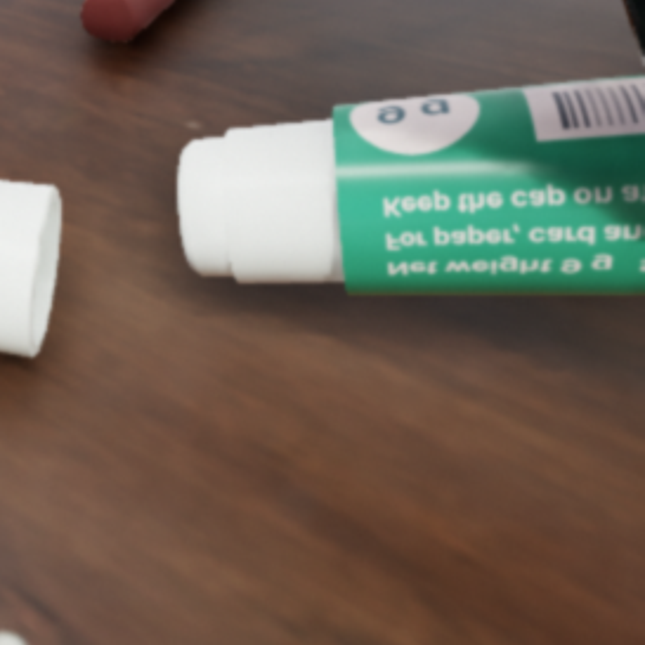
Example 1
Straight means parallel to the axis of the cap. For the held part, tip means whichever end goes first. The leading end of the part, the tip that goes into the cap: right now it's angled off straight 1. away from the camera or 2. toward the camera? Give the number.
1
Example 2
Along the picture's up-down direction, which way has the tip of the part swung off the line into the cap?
Downward
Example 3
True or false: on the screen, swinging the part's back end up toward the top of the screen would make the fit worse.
True
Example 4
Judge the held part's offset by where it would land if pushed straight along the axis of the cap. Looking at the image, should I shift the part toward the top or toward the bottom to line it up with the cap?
Shift it toward the bottom of the image.
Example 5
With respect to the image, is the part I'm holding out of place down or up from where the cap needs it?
up
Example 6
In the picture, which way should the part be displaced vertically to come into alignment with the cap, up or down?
Down
